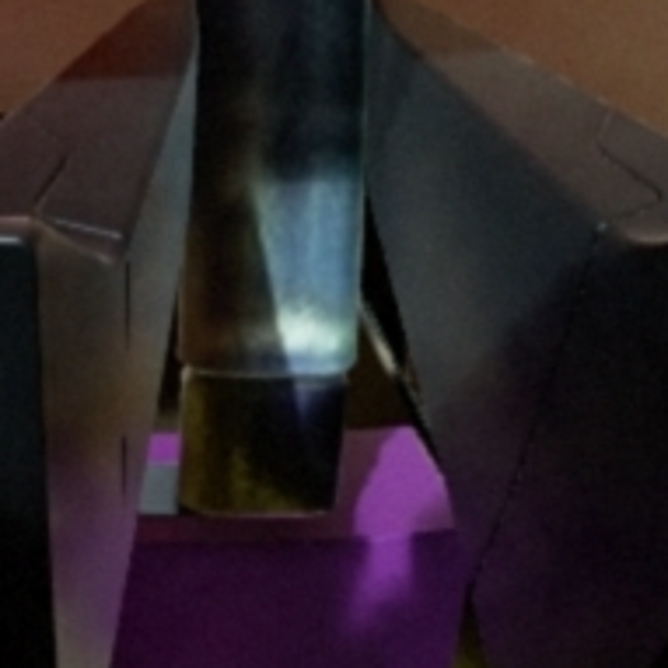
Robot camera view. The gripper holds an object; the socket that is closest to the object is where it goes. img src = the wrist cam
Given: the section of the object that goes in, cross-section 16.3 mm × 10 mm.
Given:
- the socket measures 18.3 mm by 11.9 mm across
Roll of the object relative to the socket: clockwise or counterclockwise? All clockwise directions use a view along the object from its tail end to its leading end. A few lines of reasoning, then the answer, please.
Across its leading end, its midline runs from (178,497) to (336,501)
Matched to the socket, that would run from (178,501) to (335,498)
So it's rolled about 7° clockwise
So: Clockwise

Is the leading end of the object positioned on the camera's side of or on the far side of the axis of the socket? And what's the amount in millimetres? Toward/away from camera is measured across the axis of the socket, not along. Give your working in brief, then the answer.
Leading end at (257,500), socket at (192,488)
Gap along the axis ≈ 4.1 mm
Pushed straight in, it lands at (255,532)
Its miss has a component of 42.3 px towards the camera
Scale that way ≈ 4.26 px/mm
Offset = 42.3 / 4.26 = 9.9 mm
So: 9.9 mm to the camera's side

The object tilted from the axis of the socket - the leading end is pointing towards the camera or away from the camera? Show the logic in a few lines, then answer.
If it were straight, the object would be seen about 61° from end-on
It's seen about 64° from end-on
Its tail end leans 64 - 61 = 3° away from the camera, so its leading end points towards the camera
So: Towards
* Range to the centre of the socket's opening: 13.1 cm
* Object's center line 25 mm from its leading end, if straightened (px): (270,281)
